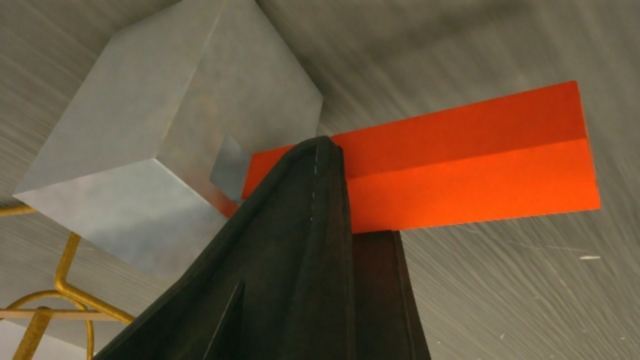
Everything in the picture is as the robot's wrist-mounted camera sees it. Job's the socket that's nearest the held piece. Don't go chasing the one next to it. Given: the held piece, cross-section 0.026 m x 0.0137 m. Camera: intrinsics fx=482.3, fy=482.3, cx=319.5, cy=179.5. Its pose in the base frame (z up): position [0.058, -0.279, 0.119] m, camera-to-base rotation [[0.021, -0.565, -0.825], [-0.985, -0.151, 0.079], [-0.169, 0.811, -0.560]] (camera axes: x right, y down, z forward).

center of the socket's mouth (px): (250,186)
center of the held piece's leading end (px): (274,199)
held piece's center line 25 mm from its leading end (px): (355,186)
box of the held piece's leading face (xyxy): [239, 153, 304, 241]
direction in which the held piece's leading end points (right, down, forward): [-0.85, 0.15, 0.50]
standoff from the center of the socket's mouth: 1.2 mm
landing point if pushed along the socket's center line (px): (271,200)
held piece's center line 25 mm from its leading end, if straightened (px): (356,185)

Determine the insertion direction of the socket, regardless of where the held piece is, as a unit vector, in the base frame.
[-0.51, 0.86, 0.00]

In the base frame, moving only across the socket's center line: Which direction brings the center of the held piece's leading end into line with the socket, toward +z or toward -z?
+z

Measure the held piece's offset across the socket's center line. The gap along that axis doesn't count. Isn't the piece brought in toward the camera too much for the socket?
No

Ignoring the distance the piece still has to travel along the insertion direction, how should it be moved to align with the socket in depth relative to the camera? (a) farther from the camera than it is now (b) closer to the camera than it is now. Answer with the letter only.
b

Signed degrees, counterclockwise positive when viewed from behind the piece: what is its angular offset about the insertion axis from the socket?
+4

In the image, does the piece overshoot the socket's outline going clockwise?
No.

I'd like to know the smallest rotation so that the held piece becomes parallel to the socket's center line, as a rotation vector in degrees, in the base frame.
[1, 0, -1]

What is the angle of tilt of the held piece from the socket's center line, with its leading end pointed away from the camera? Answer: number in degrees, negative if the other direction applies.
1

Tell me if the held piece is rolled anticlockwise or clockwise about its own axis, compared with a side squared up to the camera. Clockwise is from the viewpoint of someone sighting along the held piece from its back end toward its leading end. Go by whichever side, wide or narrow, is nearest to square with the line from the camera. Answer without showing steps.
clockwise
